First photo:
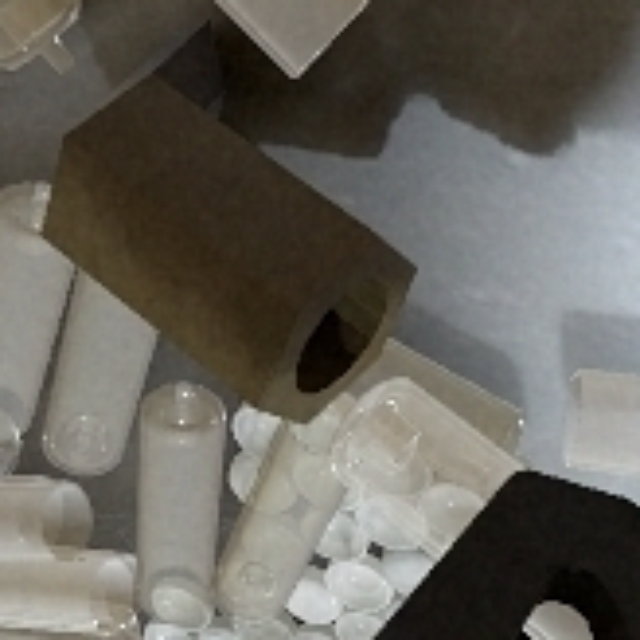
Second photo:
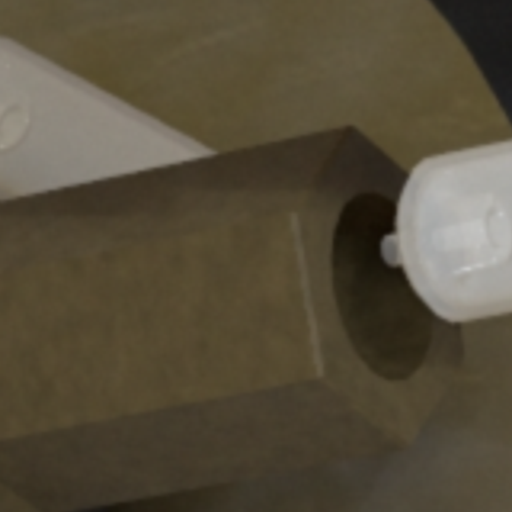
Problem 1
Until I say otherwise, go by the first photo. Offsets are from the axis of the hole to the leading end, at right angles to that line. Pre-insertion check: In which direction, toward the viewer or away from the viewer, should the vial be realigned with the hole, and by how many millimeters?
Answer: Away from the viewer, 2 mm

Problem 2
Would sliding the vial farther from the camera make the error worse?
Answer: No

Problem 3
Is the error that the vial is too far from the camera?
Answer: No

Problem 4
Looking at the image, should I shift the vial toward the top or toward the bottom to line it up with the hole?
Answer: Shift it toward the top of the image.

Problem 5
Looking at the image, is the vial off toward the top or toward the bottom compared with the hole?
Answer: It's off toward the bottom of the image.

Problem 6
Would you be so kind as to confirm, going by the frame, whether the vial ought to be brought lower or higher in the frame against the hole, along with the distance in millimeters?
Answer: Higher, 6 mm
